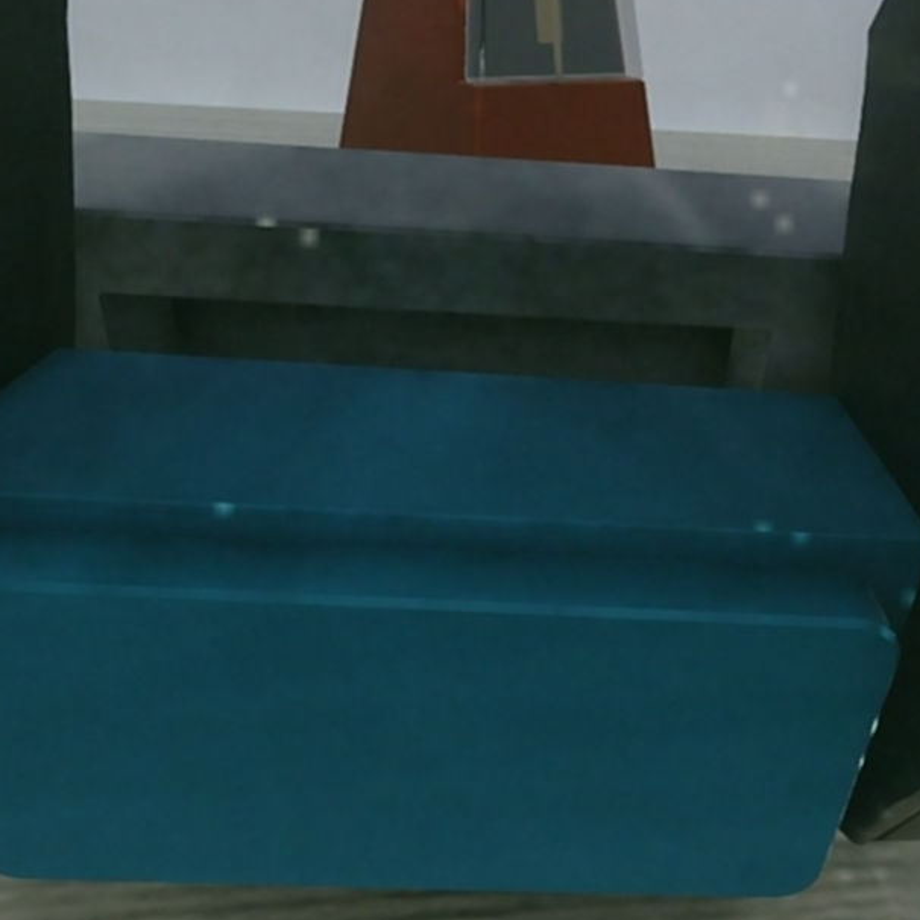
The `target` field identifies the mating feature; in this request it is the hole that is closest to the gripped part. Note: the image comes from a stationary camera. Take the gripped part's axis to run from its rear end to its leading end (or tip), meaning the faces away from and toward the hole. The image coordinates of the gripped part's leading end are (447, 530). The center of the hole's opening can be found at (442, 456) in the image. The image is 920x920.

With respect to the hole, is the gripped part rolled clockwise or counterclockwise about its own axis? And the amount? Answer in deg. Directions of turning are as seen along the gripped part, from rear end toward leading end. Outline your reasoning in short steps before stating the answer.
Across its leading end, its midline runs from (77, 512) to (798, 548)
Matched to the hole, that would run from (78, 516) to (799, 544)
So it's rolled about 1° clockwise
Answer: clockwise, 1°
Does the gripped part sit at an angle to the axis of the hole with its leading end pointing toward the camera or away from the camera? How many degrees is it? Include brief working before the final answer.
If it were straight, the gripped part would be seen about 38° from end-on
It's seen about 38° from end-on
Its rear end leans 38 - 38 = 0°
Answer: 0°
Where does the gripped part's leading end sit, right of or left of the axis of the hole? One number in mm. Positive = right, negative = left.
1.9
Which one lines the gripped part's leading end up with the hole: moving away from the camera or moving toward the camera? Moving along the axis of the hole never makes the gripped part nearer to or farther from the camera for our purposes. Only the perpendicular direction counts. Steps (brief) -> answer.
Leading end at (447, 530), hole at (442, 456)
Gap along the axis ≈ 15.9 mm
Pushed straight in, it lands at (464, 438)
Its miss has a component of 22.6 px toward the camera
Scale that way ≈ 7.92 px/mm
Offset = 22.6 / 7.92 = 2.9 mm
Answer: away
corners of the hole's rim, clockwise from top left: (97, 292), (772, 329), (720, 589), (157, 567)
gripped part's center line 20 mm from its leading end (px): (414, 713)
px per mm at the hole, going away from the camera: 7.8
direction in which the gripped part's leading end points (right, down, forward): [-0.02, -0.46, 0.89]
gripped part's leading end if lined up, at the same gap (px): (421, 551)
